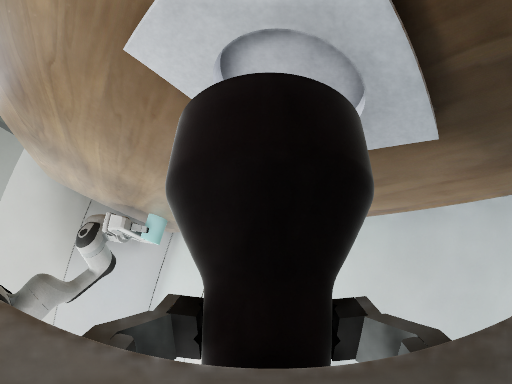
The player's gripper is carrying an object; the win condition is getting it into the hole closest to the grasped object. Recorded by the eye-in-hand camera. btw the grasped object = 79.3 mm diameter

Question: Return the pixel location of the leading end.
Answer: (269, 143)
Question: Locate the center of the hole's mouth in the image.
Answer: (286, 95)
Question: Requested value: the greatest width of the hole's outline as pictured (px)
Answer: 155 px
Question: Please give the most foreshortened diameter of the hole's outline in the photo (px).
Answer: 107 px
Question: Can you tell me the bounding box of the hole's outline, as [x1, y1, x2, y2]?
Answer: [213, 28, 364, 140]
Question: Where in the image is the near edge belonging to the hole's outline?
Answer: (304, 32)
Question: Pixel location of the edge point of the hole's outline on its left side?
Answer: (212, 77)
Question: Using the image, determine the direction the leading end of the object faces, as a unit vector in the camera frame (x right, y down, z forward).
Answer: [0.03, -0.92, 0.39]
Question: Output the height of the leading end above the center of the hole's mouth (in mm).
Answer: 33 mm
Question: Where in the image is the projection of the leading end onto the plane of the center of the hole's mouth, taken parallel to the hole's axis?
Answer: (285, 90)
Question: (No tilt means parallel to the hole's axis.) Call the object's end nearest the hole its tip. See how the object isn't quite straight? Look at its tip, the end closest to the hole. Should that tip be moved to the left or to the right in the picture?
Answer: Right
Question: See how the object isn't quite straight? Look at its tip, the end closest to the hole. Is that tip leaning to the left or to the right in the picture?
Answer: Left
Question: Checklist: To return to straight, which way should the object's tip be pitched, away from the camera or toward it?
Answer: The tip should be pitched 3° toward the camera.
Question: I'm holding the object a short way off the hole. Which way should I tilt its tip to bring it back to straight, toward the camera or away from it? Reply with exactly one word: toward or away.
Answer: toward
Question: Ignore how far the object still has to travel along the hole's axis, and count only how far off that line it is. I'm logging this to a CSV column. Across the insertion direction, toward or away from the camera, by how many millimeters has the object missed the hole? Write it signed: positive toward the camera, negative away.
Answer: 3
